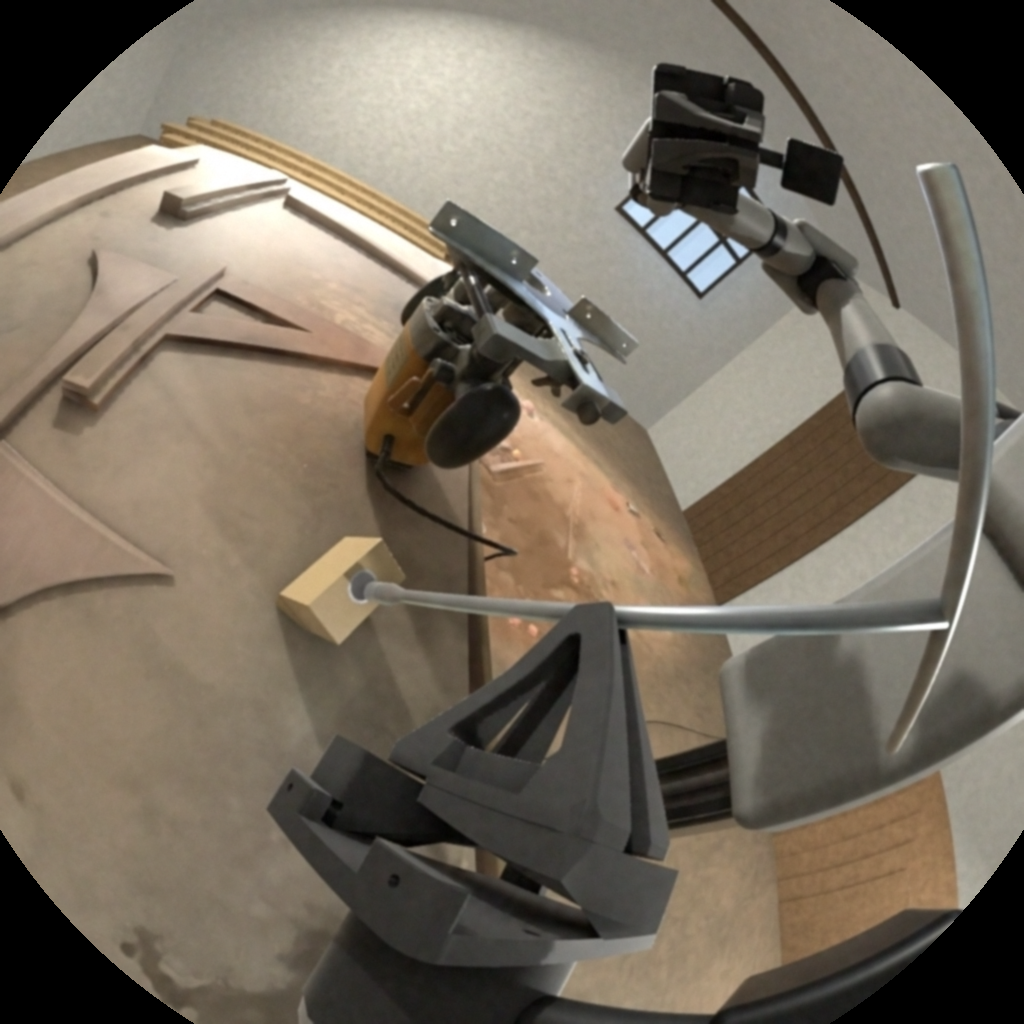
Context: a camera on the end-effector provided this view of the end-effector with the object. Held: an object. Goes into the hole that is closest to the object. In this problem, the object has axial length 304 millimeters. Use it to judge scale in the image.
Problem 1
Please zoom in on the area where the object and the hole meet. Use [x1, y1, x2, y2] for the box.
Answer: [330, 550, 440, 660]
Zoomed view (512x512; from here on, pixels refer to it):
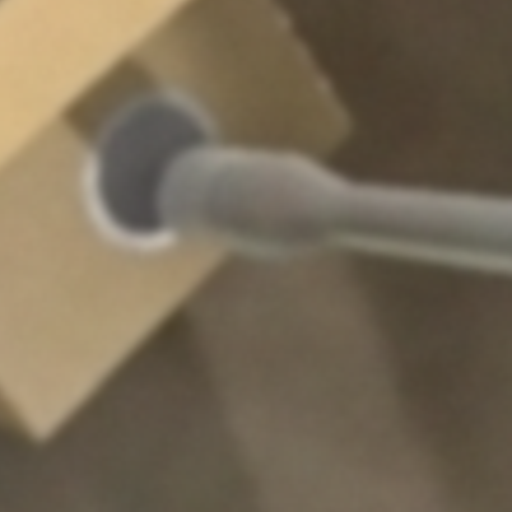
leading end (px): (198, 194)
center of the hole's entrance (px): (153, 169)
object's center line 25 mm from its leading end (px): (269, 201)
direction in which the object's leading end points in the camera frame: [-0.68, 0.13, 0.72]
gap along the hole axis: 2.3 mm
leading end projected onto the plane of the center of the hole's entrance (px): (190, 192)
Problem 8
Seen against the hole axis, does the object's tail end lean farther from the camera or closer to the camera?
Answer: closer
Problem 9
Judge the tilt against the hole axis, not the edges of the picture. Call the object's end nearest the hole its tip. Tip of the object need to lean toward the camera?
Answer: Yes
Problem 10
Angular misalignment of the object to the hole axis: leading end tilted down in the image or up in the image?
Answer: down
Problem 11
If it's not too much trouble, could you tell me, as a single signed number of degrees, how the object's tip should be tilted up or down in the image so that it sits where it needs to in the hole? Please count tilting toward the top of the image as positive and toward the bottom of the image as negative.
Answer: +3°
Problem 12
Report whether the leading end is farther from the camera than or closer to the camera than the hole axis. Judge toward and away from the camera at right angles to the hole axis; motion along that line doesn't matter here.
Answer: farther
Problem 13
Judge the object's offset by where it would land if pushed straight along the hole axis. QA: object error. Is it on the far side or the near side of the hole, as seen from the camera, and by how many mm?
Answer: Far side, 7.2 mm
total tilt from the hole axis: 9°
